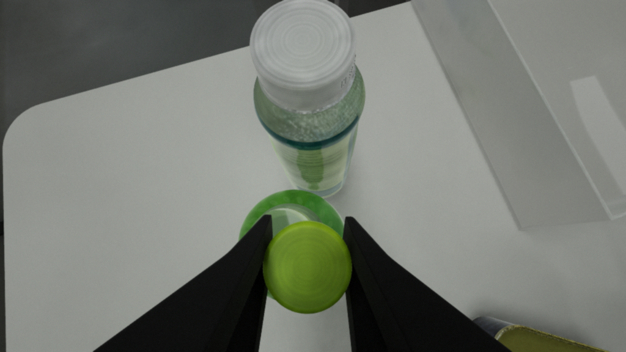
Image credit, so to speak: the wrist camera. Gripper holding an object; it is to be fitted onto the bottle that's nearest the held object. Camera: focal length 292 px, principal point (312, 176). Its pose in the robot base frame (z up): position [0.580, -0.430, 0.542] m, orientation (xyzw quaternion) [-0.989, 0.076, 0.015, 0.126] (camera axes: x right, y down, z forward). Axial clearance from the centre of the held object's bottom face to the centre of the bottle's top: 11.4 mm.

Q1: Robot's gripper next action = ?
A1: Tilt the object's rear end 3.6° left and 4.7° up in the image, pivoting on its leading end. Shift the object 0.013 m left and 0.008 m up in the image. Then push it straight on.

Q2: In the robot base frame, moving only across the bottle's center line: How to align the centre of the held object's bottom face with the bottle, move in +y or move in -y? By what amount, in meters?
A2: 0.010 m +y

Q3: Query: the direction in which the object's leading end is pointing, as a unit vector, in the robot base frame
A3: [-0.05, 0.09, -0.99]

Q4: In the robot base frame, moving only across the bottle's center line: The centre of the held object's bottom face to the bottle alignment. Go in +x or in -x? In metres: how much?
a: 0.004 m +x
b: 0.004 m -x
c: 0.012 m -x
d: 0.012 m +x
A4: c

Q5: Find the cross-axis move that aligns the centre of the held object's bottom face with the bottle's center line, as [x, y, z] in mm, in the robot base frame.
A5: [-11.7, 9.9, 0.0]

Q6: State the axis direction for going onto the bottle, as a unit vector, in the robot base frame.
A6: [0.00, 0.00, -1.00]

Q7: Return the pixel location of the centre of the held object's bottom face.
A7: (307, 262)

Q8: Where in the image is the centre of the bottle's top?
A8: (277, 240)

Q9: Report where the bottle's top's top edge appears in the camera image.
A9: (278, 209)

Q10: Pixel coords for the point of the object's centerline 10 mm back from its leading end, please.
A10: (307, 266)

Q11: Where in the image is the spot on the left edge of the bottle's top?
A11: (246, 240)

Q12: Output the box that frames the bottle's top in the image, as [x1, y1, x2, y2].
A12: [247, 209, 308, 273]

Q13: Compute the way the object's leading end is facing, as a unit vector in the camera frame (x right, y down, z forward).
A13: [-0.01, 0.17, 0.99]

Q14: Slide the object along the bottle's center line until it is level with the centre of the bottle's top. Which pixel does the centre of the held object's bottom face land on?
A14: (309, 261)

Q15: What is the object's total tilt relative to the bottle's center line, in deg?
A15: 5.9
